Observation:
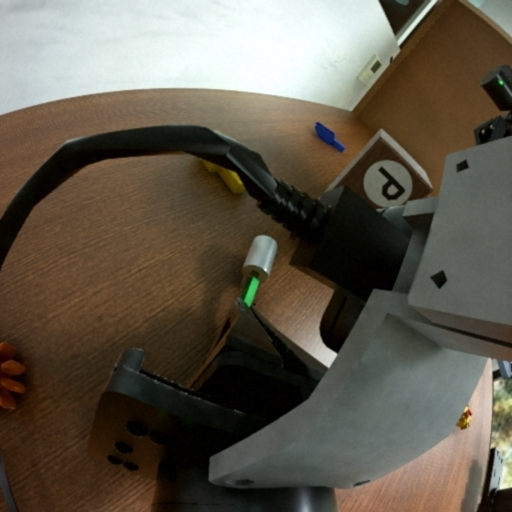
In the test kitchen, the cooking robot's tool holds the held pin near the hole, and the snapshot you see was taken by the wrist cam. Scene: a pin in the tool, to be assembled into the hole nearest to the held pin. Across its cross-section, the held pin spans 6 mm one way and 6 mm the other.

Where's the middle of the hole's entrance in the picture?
[255, 274]
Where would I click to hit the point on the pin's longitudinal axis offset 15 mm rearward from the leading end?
[247, 295]
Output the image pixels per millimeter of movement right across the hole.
1.5
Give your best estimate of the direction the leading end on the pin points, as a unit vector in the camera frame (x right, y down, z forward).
[0.29, -0.74, 0.61]
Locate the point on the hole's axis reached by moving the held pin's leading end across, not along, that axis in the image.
[254, 274]
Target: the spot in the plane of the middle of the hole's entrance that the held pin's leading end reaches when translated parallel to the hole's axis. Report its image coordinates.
[254, 277]
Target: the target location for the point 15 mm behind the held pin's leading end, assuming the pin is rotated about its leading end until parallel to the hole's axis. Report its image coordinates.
[248, 295]
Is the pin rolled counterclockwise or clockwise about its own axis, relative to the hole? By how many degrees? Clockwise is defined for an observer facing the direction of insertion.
Can't tell exactly from this view: somewhere between 24.0° clockwise and 17.0° counterclockwise. I'd look again from closer, or from another side.
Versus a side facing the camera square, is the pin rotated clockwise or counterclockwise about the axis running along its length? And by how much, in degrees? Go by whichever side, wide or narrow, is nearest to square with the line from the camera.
Can't tell exactly from this view: somewhere between 66.0° clockwise and 25.0° clockwise. I'd look again from closer, or from another side.
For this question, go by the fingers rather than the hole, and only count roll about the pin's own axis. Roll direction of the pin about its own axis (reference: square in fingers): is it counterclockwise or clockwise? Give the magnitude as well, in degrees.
Hard to tell from this view: somewhere between 47.0° clockwise and 6.0° clockwise. A closer look or another angle would help.
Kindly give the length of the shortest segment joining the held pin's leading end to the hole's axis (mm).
3 mm
